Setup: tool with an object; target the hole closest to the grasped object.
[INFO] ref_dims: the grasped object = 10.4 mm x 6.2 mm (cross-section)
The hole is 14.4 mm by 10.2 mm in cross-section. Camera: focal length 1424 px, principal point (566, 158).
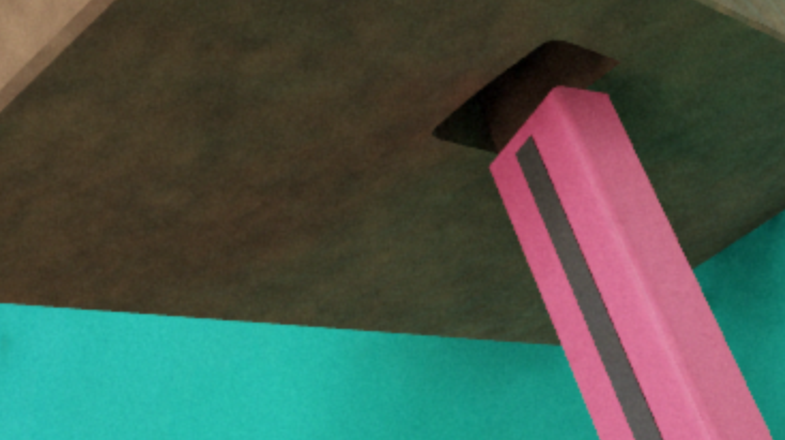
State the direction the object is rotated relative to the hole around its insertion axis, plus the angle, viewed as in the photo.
counterclockwise, 13.5°
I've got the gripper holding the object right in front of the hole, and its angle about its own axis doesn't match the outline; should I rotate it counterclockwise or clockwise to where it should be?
Rotate it 13.5° clockwise.
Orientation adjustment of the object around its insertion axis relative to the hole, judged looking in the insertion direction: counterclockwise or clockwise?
clockwise
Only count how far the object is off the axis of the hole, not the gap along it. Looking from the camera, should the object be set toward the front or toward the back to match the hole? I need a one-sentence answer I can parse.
It should be set toward the front.
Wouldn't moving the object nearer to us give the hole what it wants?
Yes
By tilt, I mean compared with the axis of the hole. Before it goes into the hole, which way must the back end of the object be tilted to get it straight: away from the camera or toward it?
The back end must be tilted 7.7° away from the camera.
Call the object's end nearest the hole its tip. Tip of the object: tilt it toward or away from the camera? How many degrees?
Toward, 7.7°
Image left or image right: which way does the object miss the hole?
Image right
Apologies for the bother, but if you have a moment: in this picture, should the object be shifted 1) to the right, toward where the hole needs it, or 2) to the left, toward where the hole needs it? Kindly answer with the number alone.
2
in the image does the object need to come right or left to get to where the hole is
left
